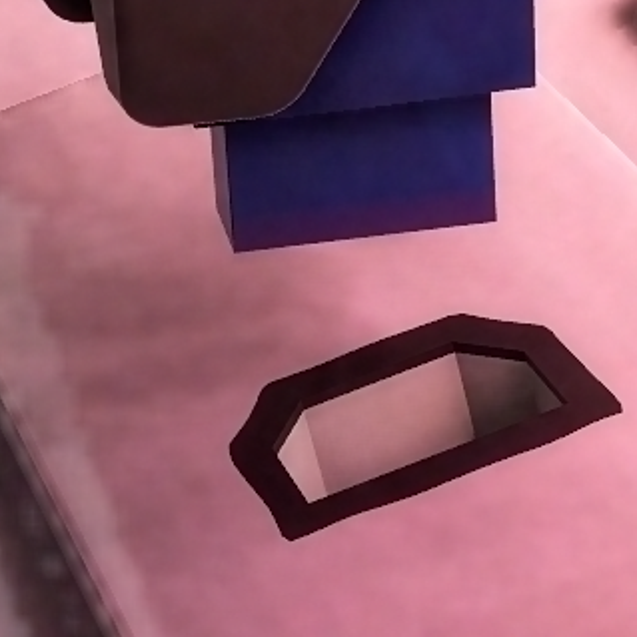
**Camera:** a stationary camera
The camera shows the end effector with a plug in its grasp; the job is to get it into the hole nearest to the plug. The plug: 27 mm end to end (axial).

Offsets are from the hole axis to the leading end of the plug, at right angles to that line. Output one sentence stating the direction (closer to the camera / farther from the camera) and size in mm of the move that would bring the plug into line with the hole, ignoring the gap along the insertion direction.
Move it 1.6 mm closer to the camera.
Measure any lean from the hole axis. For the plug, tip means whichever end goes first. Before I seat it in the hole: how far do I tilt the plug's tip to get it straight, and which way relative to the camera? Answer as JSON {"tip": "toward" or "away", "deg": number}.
{"tip": "away", "deg": 5}
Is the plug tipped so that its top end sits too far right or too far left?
right
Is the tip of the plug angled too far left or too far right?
Too far left
